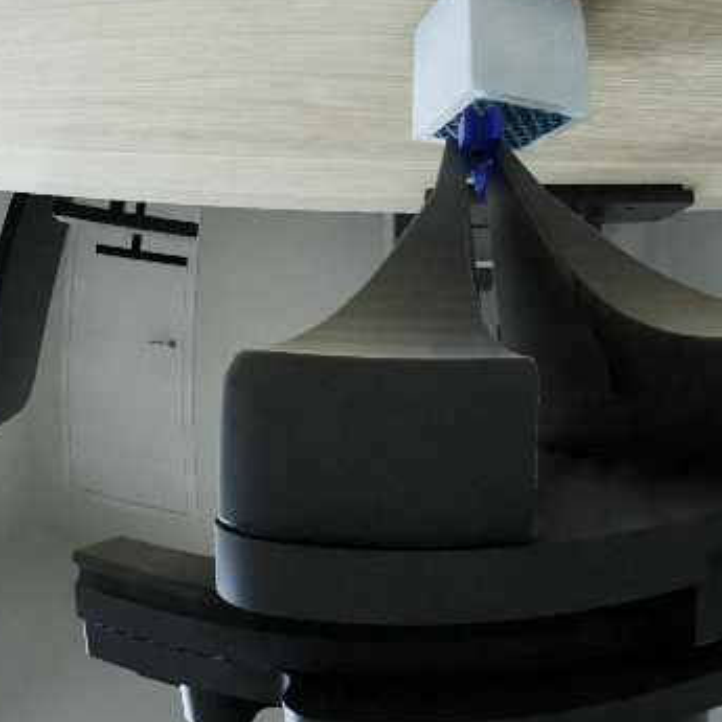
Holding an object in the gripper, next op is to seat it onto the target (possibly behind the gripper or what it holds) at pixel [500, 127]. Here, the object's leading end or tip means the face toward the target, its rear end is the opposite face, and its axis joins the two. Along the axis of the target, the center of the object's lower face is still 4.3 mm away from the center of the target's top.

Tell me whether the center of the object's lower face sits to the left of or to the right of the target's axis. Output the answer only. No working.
Left
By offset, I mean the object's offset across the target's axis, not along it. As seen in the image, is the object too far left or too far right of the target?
Too far left
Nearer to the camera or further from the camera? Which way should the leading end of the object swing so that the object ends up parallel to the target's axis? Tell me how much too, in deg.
Nearer, 2°
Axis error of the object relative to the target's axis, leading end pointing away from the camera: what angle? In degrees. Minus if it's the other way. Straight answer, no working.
2
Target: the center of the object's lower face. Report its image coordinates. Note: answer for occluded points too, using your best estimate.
(471, 141)
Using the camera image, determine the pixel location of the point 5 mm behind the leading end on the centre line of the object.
(471, 158)
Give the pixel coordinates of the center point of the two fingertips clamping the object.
(470, 145)
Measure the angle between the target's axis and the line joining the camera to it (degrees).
68°
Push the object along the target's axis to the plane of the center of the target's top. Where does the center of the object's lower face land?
(471, 126)
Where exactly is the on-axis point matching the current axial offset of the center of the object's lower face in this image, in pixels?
(501, 141)
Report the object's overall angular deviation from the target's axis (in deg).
2°
